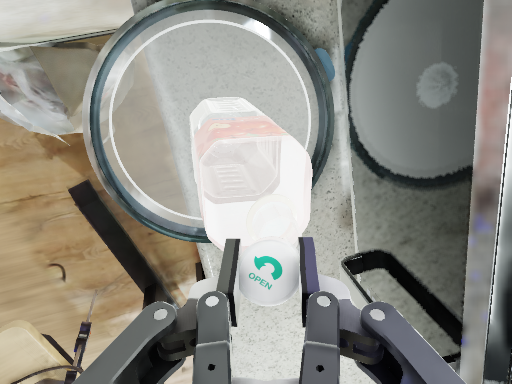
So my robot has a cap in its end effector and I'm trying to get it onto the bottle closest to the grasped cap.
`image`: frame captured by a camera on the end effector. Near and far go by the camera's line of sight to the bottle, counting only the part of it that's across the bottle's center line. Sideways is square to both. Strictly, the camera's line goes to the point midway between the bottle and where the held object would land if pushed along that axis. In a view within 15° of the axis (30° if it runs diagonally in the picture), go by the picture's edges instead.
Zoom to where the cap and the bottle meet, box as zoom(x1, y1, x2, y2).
zoom(210, 170, 350, 310)
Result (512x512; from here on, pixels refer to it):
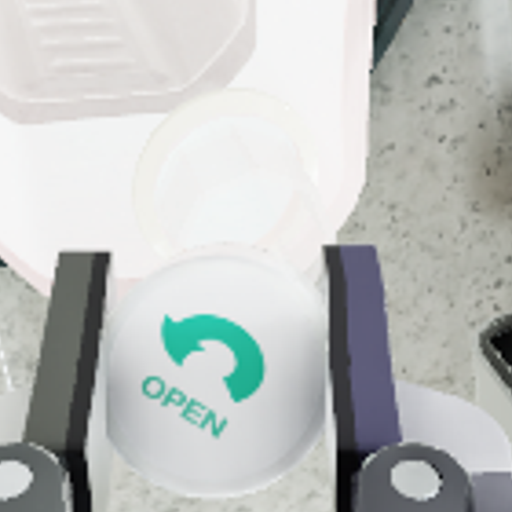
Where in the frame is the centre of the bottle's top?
(255, 245)
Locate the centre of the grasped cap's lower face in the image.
(225, 356)
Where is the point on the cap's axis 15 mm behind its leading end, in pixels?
(222, 369)
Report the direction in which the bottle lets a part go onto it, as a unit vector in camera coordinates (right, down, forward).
[-0.19, -0.35, 0.92]
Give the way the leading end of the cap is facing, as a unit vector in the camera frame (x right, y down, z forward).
[0.07, 0.09, 0.99]
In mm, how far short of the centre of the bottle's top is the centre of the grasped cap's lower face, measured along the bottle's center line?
16.7 mm
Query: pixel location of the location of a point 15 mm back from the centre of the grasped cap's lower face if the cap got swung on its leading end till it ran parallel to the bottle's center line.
(251, 418)
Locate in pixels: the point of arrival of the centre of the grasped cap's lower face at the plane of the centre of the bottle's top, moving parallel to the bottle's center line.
(200, 296)
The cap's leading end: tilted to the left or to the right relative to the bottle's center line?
Right
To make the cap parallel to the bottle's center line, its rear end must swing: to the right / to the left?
Right
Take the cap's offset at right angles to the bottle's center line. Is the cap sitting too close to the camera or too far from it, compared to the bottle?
Too far
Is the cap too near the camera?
No
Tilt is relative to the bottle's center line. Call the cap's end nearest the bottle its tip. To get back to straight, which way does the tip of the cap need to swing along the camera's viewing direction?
Toward the camera
